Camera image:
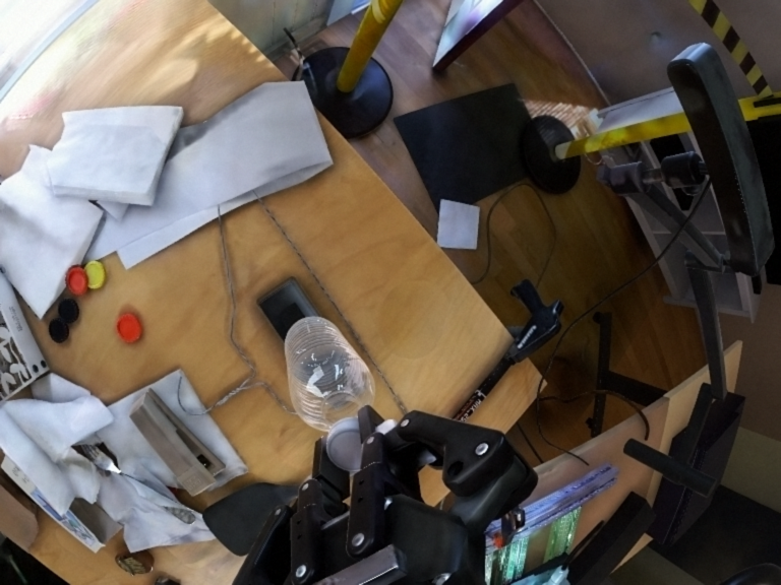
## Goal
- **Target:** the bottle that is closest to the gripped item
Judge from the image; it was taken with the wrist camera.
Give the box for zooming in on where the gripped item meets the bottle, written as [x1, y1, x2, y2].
[270, 360, 400, 490]
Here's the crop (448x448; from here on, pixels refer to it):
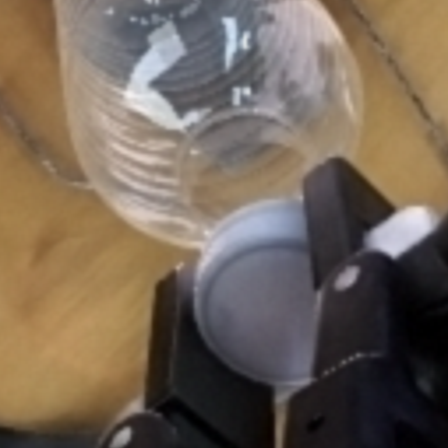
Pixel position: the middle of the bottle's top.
[248, 179]
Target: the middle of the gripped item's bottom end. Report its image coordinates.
[287, 278]
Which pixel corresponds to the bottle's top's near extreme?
[220, 116]
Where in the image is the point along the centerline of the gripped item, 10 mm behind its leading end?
[283, 306]
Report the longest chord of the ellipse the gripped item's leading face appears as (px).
180 px
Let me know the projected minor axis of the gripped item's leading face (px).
154 px
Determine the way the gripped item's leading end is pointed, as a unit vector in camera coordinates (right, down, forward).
[-0.04, -0.05, 1.00]
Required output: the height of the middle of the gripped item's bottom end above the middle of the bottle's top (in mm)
33.9 mm
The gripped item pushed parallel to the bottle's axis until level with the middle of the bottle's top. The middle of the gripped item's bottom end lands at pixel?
[247, 189]
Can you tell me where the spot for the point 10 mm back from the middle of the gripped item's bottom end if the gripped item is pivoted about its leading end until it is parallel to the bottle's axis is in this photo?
[301, 309]
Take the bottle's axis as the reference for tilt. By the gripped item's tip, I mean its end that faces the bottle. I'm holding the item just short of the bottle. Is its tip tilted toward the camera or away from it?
Away from the camera.
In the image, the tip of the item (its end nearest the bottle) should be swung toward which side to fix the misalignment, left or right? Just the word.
left
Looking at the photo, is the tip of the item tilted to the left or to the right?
To the right.
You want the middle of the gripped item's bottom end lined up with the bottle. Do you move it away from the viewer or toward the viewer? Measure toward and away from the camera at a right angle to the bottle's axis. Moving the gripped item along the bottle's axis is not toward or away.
toward
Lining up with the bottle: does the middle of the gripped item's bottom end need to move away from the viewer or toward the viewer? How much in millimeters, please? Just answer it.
toward, 2.0 mm
